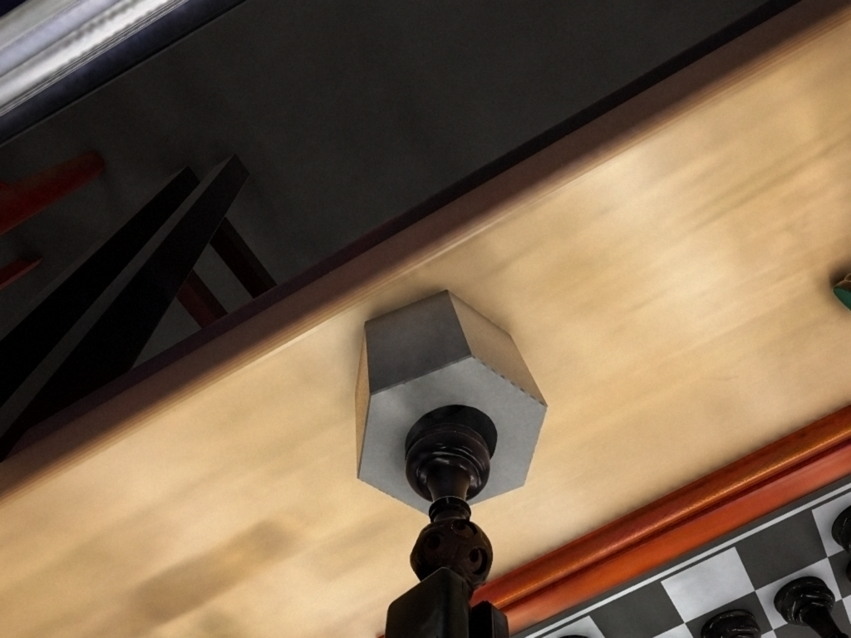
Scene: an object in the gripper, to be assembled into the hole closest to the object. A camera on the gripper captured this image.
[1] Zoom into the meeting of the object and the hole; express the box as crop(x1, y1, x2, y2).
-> crop(330, 370, 570, 610)
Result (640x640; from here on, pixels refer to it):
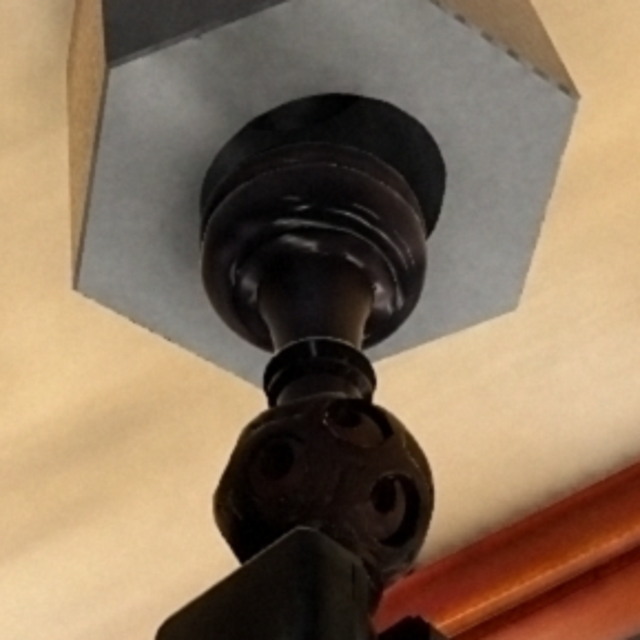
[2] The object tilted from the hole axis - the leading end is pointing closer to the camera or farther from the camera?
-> farther
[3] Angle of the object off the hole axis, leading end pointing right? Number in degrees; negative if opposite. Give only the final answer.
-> +7.2
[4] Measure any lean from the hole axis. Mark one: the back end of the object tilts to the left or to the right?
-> left
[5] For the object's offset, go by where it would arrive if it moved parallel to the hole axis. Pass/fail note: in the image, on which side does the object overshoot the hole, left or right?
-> Left
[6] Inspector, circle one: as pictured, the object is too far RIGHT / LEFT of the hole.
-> Left
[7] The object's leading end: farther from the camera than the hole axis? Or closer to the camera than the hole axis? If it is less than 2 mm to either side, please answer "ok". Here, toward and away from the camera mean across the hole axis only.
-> farther
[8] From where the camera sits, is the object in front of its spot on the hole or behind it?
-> behind
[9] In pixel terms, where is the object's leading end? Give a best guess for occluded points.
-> (312, 228)
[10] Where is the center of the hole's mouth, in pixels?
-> (324, 197)
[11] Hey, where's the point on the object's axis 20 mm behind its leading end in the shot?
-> (316, 340)
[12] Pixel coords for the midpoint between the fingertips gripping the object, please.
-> (317, 629)
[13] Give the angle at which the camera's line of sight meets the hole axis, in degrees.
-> 39.7
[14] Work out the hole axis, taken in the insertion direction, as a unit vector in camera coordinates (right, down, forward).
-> [-0.12, -0.45, 0.89]
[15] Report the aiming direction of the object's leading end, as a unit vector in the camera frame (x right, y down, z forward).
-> [0.01, -0.44, 0.90]
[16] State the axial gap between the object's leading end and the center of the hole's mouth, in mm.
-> 2
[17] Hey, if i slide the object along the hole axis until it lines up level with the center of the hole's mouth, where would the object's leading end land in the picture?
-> (310, 218)
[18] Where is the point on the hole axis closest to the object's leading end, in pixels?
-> (327, 207)
